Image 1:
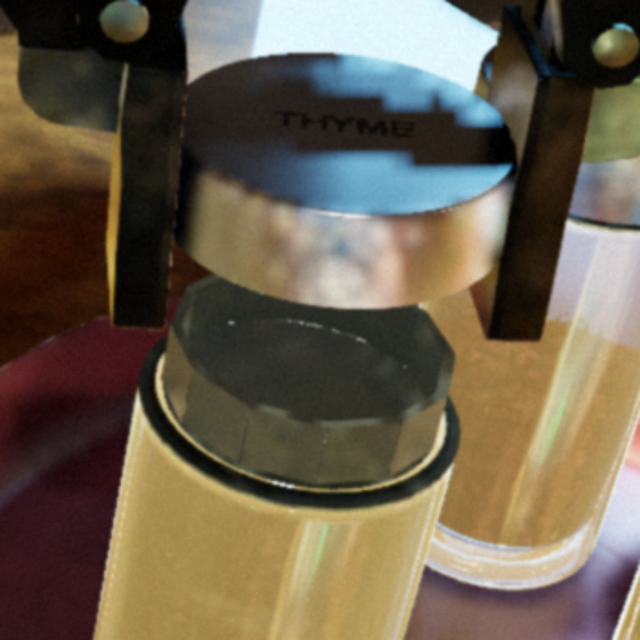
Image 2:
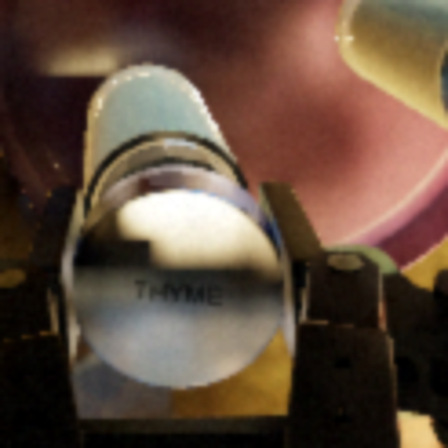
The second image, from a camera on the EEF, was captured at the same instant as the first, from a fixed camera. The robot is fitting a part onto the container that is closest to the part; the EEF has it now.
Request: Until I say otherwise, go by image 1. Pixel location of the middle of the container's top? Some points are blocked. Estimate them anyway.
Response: (314, 339)

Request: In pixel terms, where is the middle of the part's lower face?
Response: (333, 215)

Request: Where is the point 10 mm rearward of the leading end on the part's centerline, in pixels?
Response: (342, 145)

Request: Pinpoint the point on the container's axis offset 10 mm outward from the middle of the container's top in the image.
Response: (329, 275)

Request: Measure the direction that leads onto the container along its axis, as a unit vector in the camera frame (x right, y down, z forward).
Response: [-0.17, 0.83, 0.53]

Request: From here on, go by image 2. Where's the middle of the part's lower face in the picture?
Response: (176, 261)

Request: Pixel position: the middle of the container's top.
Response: (171, 229)

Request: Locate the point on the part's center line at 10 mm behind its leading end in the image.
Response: (177, 285)

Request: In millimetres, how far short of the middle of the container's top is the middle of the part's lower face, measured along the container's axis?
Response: 17.8 mm

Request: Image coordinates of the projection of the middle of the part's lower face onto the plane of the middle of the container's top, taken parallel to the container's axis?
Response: (167, 224)

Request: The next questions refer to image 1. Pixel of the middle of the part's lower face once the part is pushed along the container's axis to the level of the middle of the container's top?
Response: (307, 331)

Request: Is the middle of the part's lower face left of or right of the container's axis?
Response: left

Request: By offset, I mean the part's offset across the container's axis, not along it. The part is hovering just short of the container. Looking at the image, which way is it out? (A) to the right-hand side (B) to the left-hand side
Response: B

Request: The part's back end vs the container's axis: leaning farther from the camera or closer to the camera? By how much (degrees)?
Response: 0°

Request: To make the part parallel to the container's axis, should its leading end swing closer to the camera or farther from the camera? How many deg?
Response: 0°

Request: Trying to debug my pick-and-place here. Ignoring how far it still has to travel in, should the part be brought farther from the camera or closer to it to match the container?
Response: Closer

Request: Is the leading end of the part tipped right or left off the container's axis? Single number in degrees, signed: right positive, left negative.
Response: 5

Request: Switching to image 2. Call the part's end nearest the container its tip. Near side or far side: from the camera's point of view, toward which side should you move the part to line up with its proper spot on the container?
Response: Far side

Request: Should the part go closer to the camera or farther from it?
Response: Farther

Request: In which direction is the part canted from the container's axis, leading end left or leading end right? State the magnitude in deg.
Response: 5° right
